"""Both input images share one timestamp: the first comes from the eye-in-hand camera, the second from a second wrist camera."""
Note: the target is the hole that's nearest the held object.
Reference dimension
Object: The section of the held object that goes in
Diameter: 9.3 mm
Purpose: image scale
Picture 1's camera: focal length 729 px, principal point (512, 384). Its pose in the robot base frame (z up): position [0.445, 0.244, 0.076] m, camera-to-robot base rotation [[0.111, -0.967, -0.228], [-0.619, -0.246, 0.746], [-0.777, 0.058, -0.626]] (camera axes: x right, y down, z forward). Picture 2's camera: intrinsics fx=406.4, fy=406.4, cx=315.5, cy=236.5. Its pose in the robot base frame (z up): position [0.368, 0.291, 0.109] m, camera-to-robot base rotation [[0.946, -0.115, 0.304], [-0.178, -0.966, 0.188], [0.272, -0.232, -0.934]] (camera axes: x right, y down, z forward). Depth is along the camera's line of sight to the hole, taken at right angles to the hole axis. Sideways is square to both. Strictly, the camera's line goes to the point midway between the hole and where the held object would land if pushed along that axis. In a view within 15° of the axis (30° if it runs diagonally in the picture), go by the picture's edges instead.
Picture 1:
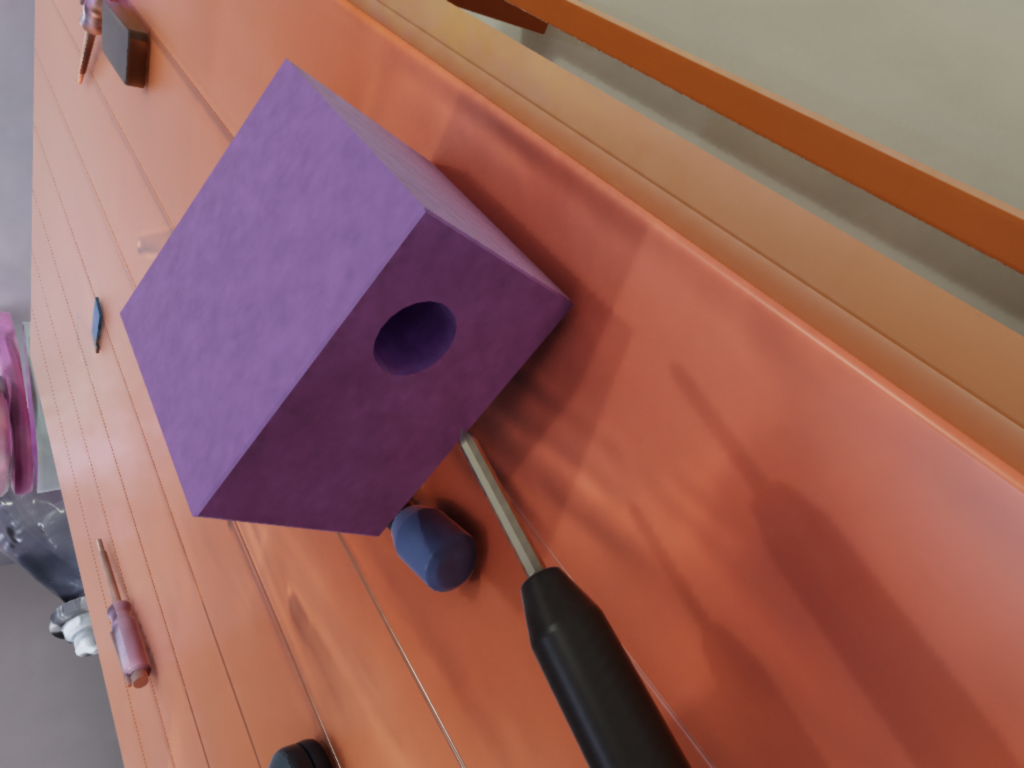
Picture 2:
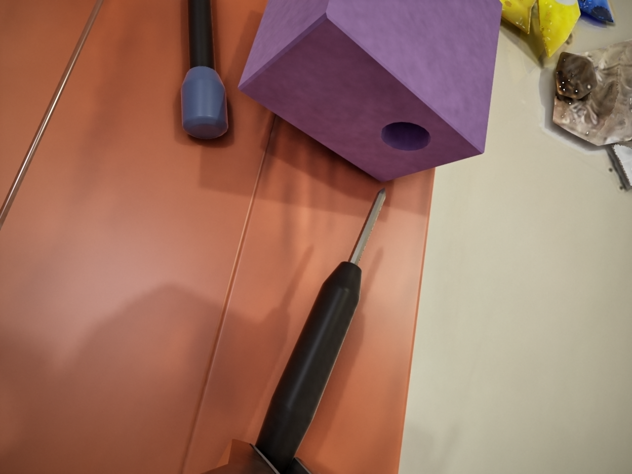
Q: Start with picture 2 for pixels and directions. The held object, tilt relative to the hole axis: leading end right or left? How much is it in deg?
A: right, 10°
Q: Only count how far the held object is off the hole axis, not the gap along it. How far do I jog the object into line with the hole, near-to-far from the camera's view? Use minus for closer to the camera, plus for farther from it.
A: +1.4 mm
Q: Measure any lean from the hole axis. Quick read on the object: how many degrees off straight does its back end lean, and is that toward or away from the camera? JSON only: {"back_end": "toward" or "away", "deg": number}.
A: {"back_end": "toward", "deg": 4}
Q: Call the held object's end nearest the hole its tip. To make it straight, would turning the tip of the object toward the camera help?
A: Yes
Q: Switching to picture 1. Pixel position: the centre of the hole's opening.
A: (416, 339)
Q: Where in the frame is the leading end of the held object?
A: (460, 428)
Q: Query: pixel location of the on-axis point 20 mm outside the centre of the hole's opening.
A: (484, 431)
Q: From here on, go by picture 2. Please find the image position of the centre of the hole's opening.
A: (405, 137)
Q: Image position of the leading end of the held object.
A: (384, 187)
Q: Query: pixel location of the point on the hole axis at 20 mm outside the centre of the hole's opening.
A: (391, 205)
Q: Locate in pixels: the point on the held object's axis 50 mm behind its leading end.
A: (303, 381)
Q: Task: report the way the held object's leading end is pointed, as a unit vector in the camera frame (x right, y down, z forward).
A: [0.40, -0.86, 0.32]
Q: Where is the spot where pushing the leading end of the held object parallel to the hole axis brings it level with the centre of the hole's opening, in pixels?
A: (395, 132)
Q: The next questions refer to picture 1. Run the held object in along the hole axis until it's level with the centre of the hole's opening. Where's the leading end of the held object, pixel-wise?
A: (408, 356)
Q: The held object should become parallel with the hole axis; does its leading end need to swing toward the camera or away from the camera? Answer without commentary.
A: away
